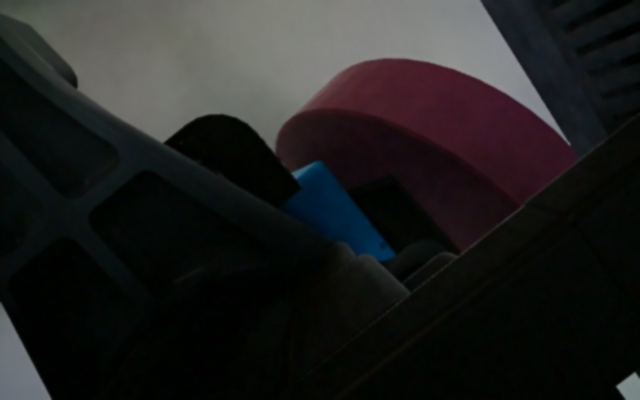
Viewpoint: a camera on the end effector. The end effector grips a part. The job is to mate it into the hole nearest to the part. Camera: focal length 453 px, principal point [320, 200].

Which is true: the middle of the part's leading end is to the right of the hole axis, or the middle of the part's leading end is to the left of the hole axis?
left
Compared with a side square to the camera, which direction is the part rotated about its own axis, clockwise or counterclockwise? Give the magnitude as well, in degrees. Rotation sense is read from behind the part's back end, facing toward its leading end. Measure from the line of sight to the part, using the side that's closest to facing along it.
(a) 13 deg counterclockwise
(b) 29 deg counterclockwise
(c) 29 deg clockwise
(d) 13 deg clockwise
d
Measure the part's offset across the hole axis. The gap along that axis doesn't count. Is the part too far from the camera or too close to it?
Too close to the camera, by 8 mm.
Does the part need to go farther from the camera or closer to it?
Farther from the camera, by 8 mm.
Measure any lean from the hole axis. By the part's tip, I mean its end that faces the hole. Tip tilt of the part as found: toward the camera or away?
As found, the tip is tilted 7° toward the camera.
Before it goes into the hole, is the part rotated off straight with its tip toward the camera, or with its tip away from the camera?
It's rotated with its tip toward the camera.
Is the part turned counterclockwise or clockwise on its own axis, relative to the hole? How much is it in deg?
0 deg
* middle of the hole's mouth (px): [399, 246]
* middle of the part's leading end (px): [343, 222]
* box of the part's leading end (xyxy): [284, 158, 419, 281]
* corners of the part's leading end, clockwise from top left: [284, 175], [321, 158], [419, 281], [359, 268]
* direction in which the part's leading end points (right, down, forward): [0.72, -0.64, 0.27]
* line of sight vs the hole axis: 65 deg
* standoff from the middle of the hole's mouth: 10 mm
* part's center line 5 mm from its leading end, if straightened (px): [335, 232]
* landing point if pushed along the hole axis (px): [359, 203]
